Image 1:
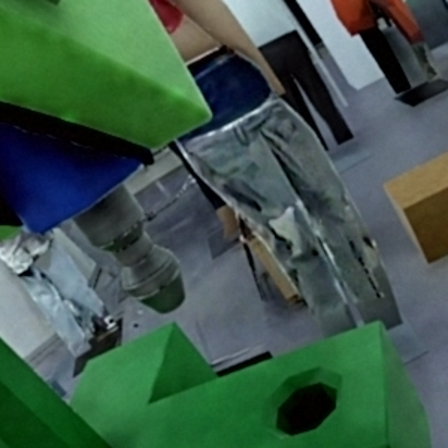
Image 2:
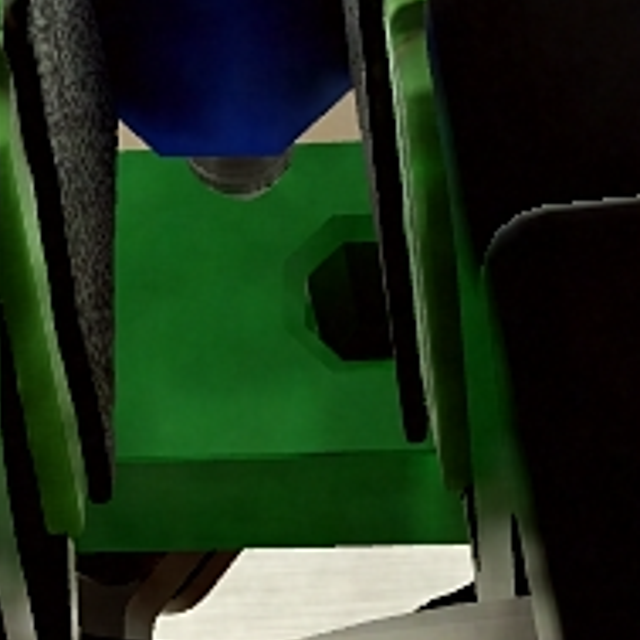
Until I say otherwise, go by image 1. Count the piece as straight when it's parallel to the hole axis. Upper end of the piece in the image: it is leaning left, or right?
right
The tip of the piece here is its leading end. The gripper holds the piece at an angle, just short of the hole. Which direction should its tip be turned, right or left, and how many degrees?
Right, 3 degrees
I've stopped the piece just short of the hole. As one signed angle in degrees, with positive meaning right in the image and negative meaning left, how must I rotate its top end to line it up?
-3°
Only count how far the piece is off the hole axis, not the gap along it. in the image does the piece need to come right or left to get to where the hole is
right
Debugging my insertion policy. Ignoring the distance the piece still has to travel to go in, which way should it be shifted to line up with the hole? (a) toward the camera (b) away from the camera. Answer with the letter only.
a
